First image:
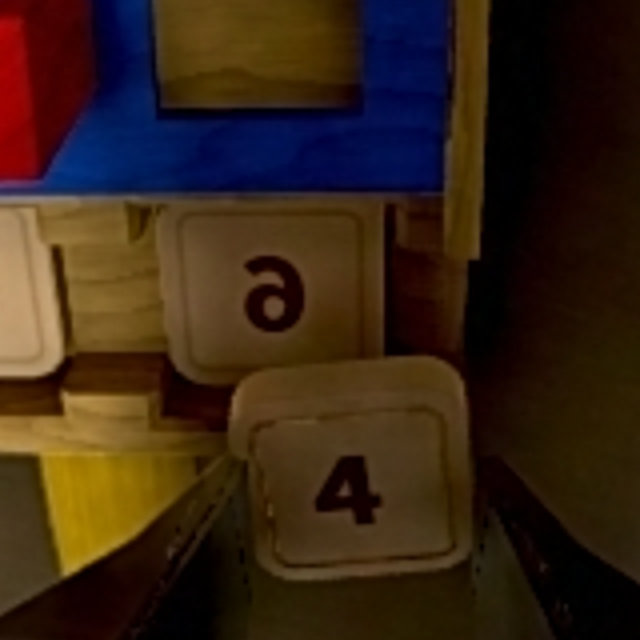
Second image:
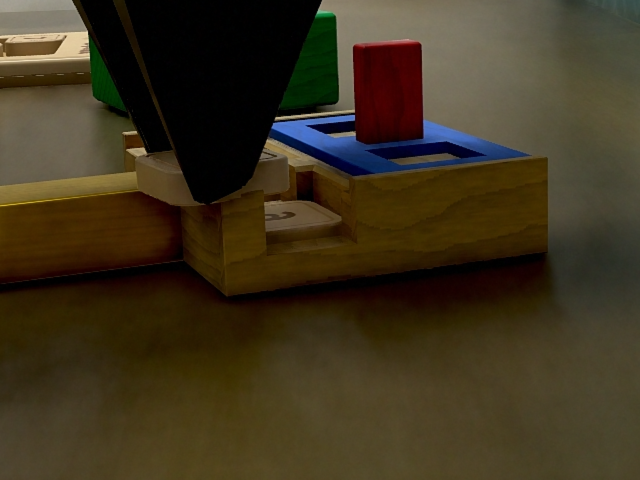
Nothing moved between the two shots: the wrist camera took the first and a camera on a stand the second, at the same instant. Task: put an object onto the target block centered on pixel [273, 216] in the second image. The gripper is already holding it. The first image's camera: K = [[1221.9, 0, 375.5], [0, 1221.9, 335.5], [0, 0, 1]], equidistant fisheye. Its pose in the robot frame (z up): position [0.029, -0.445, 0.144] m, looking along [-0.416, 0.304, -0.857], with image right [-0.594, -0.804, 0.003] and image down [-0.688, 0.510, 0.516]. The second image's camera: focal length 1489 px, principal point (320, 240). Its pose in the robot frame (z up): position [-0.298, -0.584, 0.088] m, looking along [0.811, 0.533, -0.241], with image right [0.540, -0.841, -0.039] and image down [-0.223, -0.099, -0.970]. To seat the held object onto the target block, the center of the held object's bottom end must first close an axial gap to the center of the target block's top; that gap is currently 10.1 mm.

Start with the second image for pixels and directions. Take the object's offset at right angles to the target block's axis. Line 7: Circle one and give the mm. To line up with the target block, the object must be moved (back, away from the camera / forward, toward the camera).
Back, away from the camera, 15 mm

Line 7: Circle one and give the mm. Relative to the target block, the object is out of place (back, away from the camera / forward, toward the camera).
Forward, toward the camera, 15 mm

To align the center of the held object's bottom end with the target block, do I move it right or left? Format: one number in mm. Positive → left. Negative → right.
-13

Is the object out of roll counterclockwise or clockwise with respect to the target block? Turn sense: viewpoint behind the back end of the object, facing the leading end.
counterclockwise
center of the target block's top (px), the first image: (272, 293)
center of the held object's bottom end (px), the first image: (356, 454)
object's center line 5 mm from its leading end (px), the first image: (355, 478)
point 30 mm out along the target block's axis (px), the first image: (252, 434)
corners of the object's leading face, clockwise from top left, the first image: (225, 370), (459, 348), (477, 529), (265, 547)
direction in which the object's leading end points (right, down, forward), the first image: [0.01, -0.52, 0.86]
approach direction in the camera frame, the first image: [0.00, -0.52, 0.86]
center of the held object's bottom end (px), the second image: (212, 189)
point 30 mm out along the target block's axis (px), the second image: (267, 87)
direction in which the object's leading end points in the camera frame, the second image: [0.04, 0.97, 0.23]
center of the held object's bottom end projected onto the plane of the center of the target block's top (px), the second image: (215, 234)
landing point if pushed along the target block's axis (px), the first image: (357, 408)
